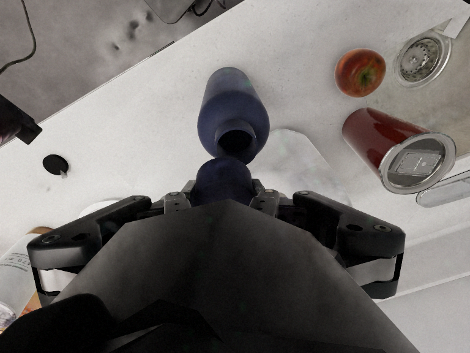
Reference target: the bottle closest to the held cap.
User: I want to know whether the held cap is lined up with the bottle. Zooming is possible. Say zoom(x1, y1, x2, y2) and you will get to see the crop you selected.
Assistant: zoom(180, 110, 290, 220)
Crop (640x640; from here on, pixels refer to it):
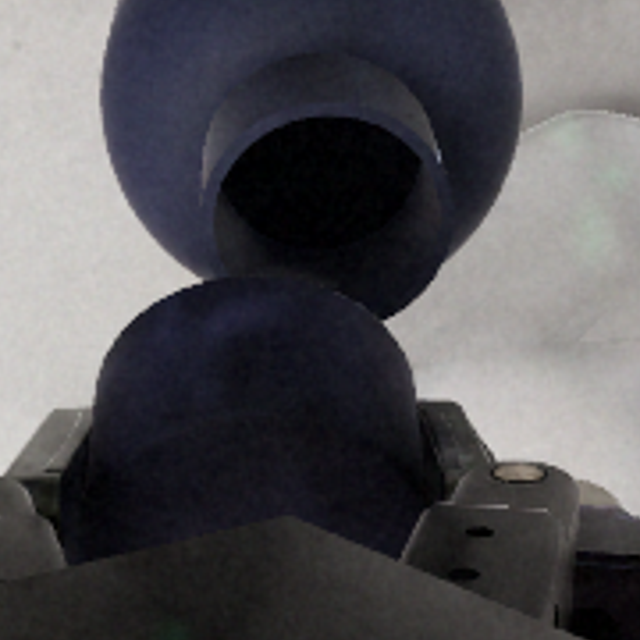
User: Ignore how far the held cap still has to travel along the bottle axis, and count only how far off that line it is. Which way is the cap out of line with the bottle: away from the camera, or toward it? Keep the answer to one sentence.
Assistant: It is out of line away from the camera.
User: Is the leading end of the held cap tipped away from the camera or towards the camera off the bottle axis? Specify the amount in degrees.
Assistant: towards, 8 degrees
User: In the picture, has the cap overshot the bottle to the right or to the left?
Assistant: It has overshot to the left.
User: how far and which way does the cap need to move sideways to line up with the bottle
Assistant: 11.5 mm right
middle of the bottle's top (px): [327, 224]
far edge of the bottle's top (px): [333, 336]
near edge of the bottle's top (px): [320, 100]
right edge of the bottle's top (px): [455, 214]
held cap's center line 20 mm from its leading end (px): [256, 507]
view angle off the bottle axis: 25 degrees
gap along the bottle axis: 24.7 mm
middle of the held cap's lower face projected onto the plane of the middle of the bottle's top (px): [254, 313]
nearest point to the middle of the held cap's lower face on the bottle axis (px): [338, 305]
